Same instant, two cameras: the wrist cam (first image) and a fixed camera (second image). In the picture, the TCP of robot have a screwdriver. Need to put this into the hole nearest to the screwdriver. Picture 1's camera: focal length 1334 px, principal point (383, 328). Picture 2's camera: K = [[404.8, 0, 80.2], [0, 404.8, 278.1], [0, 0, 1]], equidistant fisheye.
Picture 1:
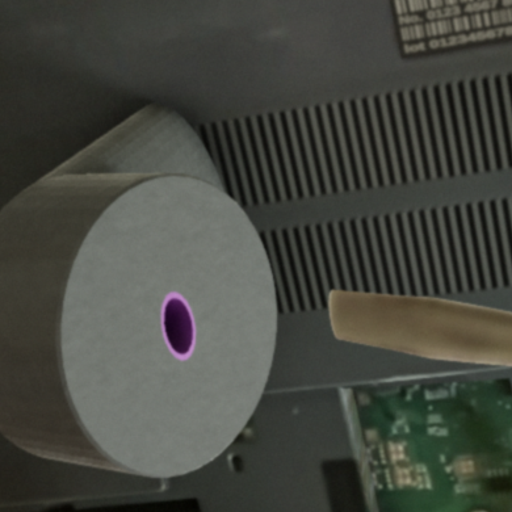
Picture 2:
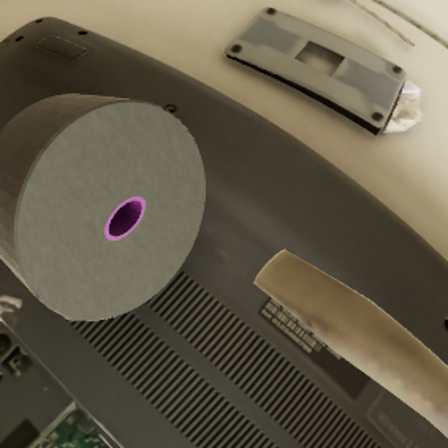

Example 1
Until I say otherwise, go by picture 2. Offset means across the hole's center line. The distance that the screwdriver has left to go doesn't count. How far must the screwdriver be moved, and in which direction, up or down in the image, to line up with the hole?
4.1 mm down

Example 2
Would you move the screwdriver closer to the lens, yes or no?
Yes

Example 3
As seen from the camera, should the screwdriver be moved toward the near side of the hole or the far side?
near

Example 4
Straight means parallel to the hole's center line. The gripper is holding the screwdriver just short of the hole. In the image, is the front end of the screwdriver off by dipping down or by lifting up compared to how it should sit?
up

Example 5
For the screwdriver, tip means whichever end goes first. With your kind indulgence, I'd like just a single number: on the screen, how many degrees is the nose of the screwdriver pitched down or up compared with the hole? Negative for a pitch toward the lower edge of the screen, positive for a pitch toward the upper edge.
+5°
